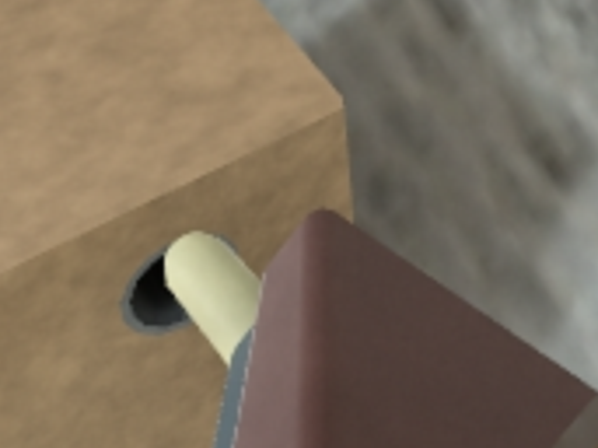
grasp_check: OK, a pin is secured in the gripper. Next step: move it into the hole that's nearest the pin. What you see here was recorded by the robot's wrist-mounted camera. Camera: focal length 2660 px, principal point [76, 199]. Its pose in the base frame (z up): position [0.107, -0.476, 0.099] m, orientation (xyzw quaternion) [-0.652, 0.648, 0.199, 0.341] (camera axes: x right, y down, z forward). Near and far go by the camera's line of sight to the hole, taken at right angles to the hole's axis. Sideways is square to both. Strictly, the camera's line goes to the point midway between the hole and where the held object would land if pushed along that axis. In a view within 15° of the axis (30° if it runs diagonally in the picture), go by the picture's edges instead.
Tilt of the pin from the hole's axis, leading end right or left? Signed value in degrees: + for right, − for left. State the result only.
-3

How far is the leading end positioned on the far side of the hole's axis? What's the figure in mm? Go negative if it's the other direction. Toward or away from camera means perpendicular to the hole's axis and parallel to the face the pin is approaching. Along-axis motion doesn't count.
-7.2

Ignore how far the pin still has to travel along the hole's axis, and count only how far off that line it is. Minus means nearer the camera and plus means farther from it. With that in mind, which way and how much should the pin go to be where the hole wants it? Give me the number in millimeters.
+7.2 mm

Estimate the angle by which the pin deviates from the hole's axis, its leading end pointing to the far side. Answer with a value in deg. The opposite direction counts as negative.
-6

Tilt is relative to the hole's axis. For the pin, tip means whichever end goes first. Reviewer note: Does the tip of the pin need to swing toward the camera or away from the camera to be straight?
The tip needs to swing 6° away from the camera.

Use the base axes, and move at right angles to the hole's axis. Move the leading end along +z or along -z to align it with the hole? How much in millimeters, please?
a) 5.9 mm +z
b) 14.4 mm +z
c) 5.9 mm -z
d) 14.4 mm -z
c

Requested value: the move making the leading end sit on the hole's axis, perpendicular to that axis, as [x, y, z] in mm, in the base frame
[-3.1, 2.9, -5.9]

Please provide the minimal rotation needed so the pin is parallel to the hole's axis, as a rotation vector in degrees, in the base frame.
[-5, 5, 0]

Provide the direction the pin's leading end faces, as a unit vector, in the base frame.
[0.69, 0.72, 0.12]

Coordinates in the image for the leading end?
[184, 250]

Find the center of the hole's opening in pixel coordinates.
[180, 284]

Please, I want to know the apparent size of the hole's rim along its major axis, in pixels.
114 px

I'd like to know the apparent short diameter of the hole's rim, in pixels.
66 px

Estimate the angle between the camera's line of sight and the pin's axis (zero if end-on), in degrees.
59°

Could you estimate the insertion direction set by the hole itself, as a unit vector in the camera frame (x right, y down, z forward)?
[-0.45, -0.63, 0.63]

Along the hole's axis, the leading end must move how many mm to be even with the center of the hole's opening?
3.8 mm

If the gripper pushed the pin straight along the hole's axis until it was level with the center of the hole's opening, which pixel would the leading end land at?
[147, 201]
